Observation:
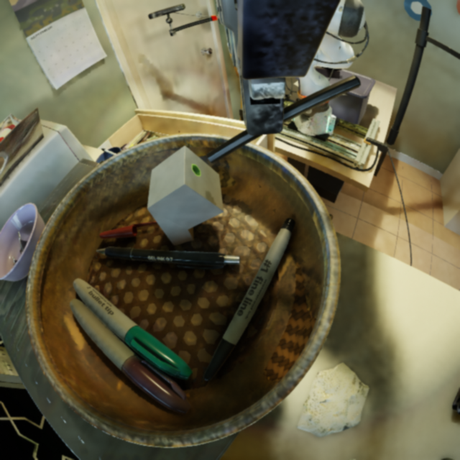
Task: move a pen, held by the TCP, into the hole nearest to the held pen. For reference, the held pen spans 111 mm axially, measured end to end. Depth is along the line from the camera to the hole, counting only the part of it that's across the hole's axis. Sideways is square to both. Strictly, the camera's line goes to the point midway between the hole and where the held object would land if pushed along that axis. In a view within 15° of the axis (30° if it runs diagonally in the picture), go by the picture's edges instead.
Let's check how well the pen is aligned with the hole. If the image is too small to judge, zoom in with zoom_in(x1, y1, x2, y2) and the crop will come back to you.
zoom_in(180, 110, 280, 210)
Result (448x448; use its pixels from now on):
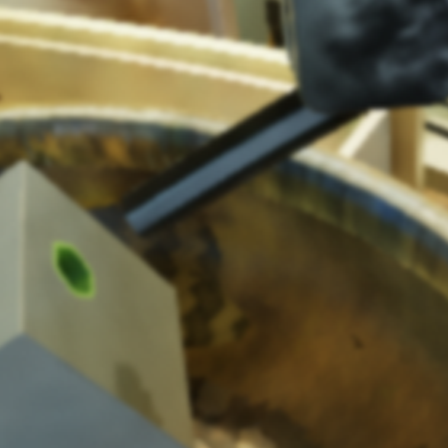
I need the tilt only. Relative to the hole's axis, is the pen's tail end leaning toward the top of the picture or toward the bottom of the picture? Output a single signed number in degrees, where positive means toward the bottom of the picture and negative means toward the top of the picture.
-1.1
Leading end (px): (137, 218)
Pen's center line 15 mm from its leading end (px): (218, 167)
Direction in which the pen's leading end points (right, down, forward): [-0.82, 0.38, 0.43]
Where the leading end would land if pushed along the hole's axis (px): (69, 261)
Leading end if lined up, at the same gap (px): (142, 227)
